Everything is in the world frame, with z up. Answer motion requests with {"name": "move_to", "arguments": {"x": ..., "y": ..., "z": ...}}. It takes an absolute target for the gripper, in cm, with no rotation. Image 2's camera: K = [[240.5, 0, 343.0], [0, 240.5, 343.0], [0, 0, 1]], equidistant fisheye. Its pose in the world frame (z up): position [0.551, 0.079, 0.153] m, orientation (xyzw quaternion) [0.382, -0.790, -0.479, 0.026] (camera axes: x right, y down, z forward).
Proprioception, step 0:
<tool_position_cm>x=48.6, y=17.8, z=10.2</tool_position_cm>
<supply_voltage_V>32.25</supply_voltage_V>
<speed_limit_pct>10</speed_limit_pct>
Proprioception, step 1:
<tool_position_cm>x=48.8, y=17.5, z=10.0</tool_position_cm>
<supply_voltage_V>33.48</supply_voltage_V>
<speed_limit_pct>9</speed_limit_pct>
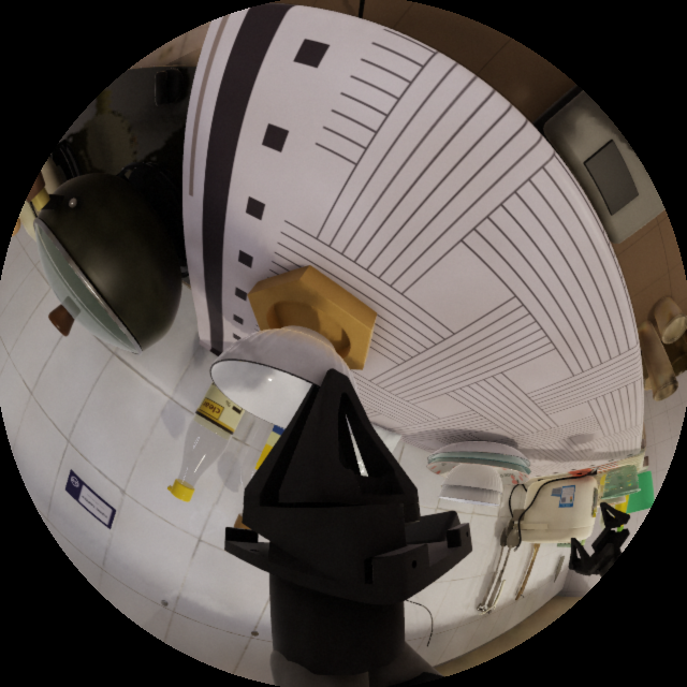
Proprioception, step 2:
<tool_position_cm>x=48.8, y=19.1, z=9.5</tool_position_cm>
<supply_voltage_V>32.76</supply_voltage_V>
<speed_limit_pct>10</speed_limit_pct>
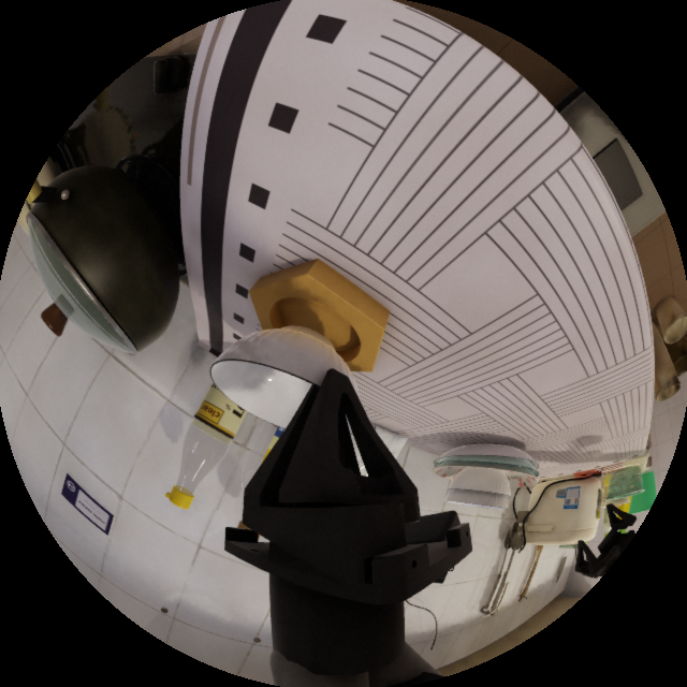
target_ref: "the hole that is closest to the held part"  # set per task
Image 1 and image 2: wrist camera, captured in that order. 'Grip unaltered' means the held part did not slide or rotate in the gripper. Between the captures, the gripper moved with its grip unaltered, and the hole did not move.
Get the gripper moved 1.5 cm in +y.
{"name": "move_to", "arguments": {"x": 48.8, "y": 20.6, "z": 9.5}}
